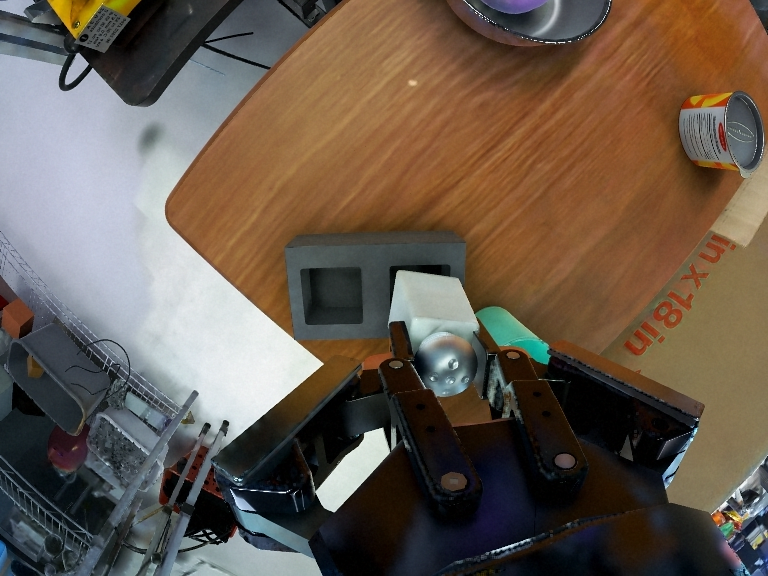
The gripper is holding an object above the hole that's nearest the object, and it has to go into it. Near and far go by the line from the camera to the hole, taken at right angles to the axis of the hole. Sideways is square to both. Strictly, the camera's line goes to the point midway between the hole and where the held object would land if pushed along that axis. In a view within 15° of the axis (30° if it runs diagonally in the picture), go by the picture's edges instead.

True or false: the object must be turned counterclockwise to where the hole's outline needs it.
True
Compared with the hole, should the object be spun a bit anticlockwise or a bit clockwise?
anticlockwise
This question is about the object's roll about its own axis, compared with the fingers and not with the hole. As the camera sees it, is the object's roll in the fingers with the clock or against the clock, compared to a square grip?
with the clock
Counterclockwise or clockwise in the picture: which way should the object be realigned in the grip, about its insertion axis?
counterclockwise
